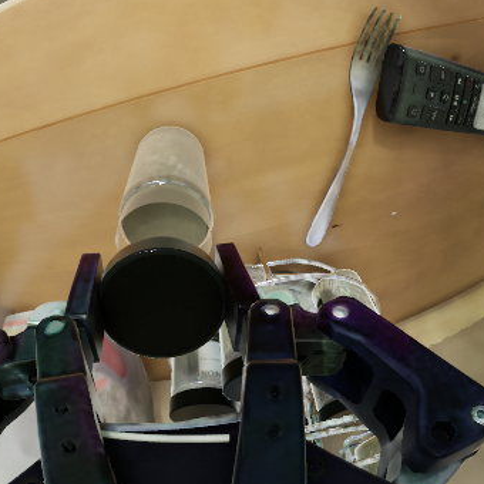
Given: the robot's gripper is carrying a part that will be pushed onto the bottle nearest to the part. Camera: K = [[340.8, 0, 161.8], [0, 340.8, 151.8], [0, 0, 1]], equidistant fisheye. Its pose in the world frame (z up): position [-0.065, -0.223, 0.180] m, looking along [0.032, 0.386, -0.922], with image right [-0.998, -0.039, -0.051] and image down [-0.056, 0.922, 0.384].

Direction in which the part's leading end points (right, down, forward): [-0.02, -0.08, 1.00]
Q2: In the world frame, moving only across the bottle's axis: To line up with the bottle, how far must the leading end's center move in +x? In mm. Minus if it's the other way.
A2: 0.6
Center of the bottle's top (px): [164, 226]
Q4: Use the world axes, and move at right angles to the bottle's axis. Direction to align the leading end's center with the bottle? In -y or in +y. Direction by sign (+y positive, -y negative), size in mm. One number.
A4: -6.6
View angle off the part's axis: 28 deg
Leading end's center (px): [161, 292]
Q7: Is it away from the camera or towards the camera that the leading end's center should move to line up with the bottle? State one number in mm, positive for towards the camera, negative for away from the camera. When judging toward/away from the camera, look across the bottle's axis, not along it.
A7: 6.6
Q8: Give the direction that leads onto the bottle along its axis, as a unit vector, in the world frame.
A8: [0.00, 0.00, -1.00]
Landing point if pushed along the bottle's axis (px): [165, 238]
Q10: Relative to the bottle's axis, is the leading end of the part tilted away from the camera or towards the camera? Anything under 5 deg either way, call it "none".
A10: Away
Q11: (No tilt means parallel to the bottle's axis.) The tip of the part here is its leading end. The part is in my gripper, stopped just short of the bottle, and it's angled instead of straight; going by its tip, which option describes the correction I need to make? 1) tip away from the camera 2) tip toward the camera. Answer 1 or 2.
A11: 2
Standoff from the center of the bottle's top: 33.6 mm
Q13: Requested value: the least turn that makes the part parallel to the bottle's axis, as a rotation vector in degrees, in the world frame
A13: [-18, 3, 0]
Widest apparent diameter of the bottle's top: 84 px
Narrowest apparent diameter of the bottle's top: 68 px
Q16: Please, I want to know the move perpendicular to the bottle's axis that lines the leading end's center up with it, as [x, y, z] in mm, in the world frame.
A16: [0.6, -6.6, 0.0]
